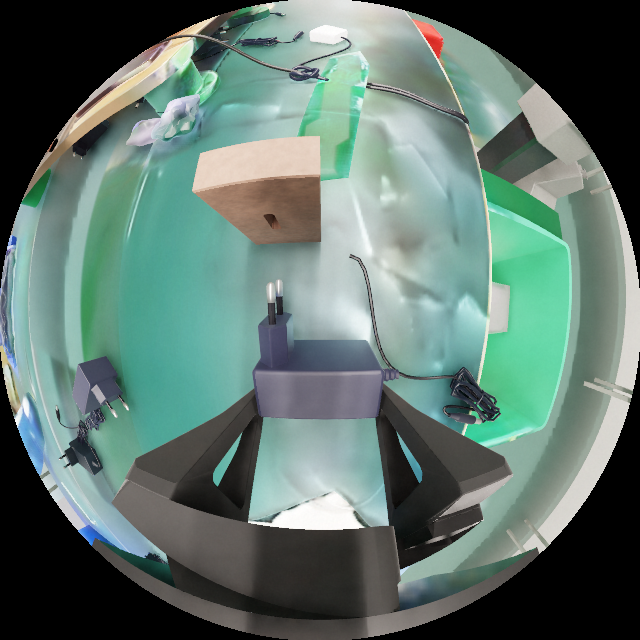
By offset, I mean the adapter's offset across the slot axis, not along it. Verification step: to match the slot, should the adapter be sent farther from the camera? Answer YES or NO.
YES

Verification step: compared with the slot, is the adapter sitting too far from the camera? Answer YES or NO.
NO

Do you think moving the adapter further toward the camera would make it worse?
Yes

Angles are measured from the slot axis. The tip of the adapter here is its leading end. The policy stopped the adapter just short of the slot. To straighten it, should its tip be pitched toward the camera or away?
Its tip should be pitched away from the camera.

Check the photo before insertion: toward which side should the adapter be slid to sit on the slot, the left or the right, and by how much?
The left, 1.5 mm

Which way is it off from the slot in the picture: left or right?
Right

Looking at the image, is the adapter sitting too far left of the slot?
No

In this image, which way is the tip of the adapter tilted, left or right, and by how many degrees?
Left, 2 degrees

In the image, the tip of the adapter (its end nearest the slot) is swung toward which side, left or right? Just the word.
left
